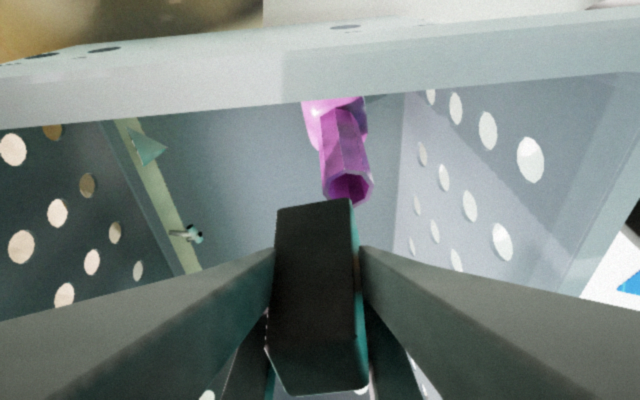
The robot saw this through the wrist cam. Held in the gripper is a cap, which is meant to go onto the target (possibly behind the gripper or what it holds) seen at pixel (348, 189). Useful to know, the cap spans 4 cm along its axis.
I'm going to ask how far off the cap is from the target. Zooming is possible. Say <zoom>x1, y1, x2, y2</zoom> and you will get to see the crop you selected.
<zoom>150, 10, 540, 400</zoom>
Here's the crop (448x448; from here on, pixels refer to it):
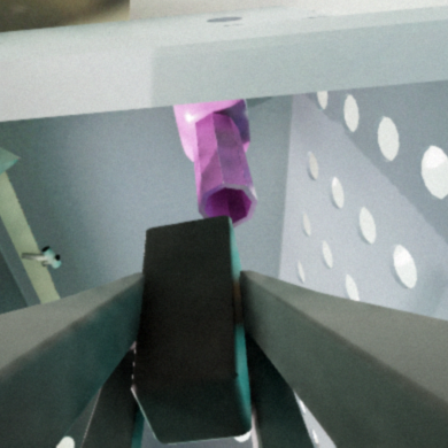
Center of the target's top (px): (227, 206)
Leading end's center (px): (195, 255)
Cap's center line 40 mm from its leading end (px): (194, 416)
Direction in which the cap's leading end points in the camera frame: [0.01, -0.55, 0.83]
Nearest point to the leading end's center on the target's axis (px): (234, 245)
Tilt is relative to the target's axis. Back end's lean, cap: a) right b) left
b
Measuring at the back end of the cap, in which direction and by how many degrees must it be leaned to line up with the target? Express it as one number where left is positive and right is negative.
-2.7°
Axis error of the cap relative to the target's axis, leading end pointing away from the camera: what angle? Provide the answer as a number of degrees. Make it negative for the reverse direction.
6.5
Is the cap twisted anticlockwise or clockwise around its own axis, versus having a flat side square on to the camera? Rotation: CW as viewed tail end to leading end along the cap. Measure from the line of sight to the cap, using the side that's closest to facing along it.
Anticlockwise
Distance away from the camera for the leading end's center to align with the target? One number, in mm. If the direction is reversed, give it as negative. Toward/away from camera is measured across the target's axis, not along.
-2
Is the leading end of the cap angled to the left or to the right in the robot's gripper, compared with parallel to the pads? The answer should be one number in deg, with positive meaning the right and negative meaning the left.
1.2
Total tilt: 7.0 degrees
